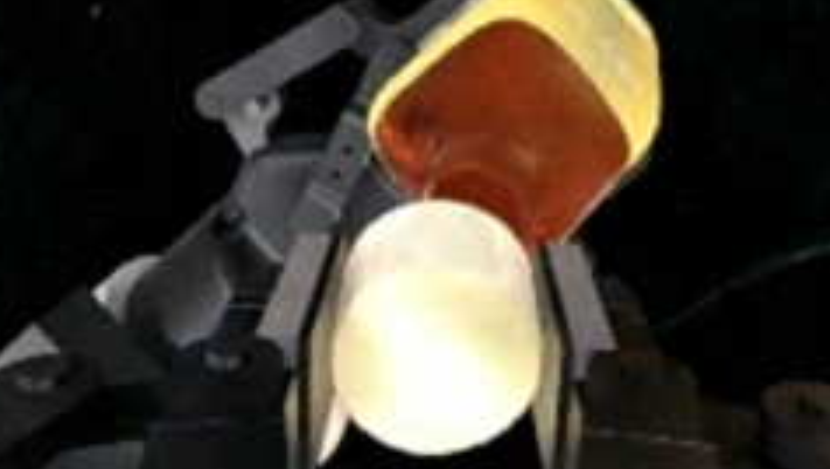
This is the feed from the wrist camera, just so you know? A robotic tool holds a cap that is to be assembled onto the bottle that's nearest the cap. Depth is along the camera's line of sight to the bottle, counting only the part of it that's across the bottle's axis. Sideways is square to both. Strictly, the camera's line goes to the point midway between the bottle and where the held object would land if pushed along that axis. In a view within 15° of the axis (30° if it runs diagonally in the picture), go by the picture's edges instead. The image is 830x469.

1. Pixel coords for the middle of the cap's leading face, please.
(440, 287)
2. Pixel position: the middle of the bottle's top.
(470, 222)
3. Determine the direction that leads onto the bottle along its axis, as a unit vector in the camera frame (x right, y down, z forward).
[0.18, -0.27, 0.95]
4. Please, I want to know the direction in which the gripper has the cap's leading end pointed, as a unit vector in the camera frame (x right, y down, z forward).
[0.00, -0.28, 0.96]
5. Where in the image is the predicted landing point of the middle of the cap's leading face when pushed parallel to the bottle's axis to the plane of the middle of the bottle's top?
(470, 220)
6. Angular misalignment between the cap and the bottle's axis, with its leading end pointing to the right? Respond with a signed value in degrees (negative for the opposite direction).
-9
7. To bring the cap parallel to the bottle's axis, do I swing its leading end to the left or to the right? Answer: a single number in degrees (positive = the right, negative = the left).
9
